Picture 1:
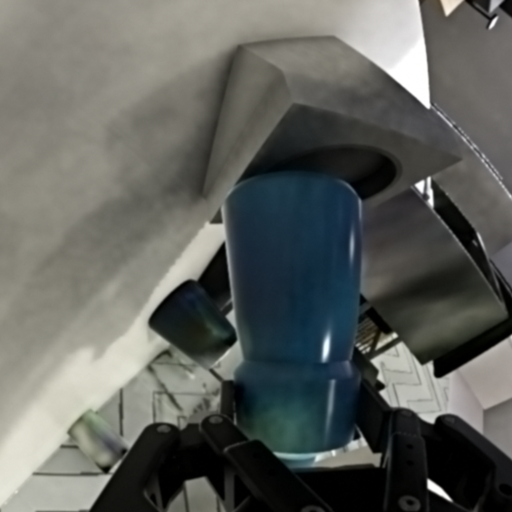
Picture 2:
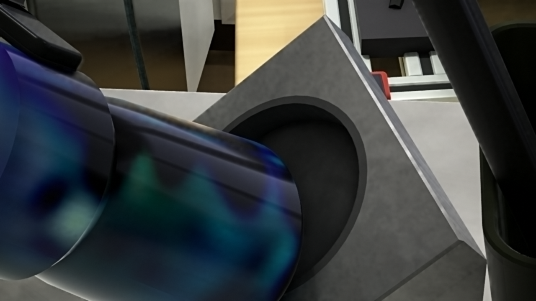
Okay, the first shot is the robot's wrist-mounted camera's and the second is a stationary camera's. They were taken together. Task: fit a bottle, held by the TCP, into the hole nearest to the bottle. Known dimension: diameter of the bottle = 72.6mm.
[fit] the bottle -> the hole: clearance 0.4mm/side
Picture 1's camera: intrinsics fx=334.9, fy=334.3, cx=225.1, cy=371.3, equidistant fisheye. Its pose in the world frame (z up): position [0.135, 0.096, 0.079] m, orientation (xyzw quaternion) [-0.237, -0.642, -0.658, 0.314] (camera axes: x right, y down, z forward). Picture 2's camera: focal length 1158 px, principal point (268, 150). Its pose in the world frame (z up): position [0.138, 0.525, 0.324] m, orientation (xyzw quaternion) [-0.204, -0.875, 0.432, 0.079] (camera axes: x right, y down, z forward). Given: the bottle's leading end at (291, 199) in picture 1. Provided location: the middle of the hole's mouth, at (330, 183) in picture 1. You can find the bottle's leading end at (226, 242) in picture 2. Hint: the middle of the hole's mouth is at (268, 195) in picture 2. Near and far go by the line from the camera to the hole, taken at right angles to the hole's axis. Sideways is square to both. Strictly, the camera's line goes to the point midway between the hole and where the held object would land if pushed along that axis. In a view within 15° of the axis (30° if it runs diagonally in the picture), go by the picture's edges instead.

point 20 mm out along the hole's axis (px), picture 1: (338, 217)
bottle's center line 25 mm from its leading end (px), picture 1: (294, 244)
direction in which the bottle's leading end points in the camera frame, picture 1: [-0.02, -0.99, -0.11]
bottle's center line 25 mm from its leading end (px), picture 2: (179, 225)
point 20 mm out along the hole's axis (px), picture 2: (236, 173)
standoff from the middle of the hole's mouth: 6.5 mm
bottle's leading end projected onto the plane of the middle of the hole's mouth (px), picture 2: (236, 249)
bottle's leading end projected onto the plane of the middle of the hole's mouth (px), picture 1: (289, 188)
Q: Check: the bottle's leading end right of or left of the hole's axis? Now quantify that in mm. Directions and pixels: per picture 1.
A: 21.9 mm left
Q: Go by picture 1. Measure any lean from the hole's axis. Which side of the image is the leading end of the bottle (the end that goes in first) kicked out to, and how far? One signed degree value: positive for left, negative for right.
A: -7.8°
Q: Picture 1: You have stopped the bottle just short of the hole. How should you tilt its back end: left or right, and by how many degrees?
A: Right, 7.8°
